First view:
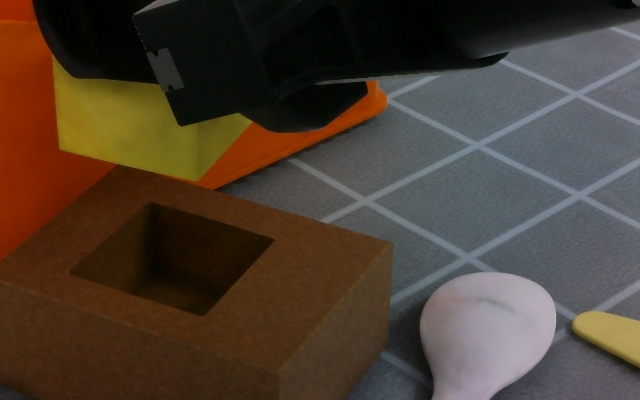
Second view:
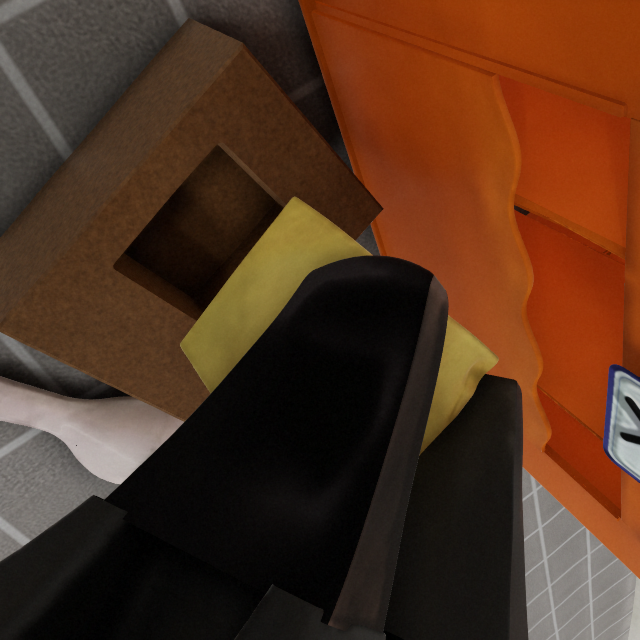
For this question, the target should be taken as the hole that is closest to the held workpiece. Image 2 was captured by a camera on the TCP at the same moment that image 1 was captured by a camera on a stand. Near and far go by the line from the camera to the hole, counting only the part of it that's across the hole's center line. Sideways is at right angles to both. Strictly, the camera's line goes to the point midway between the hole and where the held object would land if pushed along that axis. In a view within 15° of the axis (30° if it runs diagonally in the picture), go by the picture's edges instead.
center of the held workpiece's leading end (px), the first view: [163, 131]
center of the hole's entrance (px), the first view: [174, 255]
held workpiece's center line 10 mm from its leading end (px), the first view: [161, 91]
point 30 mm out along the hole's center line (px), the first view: [171, 145]
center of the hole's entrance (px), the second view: [221, 247]
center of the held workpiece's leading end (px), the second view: [294, 309]
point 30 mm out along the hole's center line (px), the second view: [280, 309]
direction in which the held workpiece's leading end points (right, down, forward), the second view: [-0.50, -0.48, 0.72]
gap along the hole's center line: 33 mm
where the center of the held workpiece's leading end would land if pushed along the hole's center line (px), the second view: [226, 240]
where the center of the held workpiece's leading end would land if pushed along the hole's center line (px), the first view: [166, 253]
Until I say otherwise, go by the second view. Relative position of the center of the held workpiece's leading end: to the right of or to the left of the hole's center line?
right
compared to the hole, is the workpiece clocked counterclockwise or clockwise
counterclockwise
